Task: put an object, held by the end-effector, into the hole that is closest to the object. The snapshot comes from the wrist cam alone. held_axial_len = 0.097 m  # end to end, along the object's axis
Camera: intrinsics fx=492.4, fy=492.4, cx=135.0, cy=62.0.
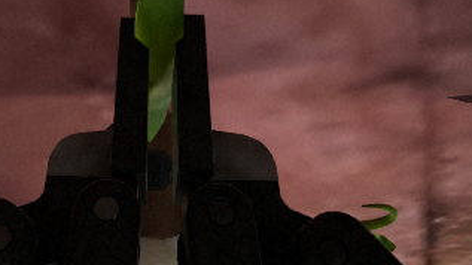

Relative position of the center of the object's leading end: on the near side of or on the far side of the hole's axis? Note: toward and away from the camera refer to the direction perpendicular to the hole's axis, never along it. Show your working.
Leading end at [149, 140], hole at [153, 169]
Gap along the axis ≈ 3.9 mm
Pushed straight in, it lands at [149, 145]
Its miss has a component of 23.5 px to the far side
Scale that way ≈ 2.88 px/mm
Offset = 23.5 / 2.88 = 8.2 mm
So: far side

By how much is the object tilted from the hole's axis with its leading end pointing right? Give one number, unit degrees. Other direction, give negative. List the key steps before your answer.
Leading end at [149, 140]
50 mm back along its center line: [156, 54]
If it were straight, that would be at [152, 49]
The difference has a component of 4.0 px right
At about 4.22 px/mm, that's 4.0 / 4.22 = 0.9 mm
Its rear end leans asin(0.9 / 50) = 1° that way, so its leading end points left
So: -1

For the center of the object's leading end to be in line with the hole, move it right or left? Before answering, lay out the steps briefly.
Leading end at [149, 140], hole at [153, 169]
Gap along the axis ≈ 3.9 mm
Pushed straight in, it lands at [149, 145]
Its miss has a component of 5.1 px left
Scale that way ≈ 3.09 px/mm
Offset = 5.1 / 3.09 = 1.7 mm
So: right

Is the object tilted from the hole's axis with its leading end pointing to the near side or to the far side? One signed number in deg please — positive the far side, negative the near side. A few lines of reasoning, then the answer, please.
If it were straight, the object would be seen about 26° from end-on
It's seen about 24° from end-on
Its rear end leans 26 - 24 = 2° to the near side, so its leading end points to the far side
So: 2

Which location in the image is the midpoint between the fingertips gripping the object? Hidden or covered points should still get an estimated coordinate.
[160, 44]

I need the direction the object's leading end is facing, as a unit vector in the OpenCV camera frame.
[-0.01, 0.54, 0.84]

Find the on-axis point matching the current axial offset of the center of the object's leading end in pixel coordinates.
[153, 164]
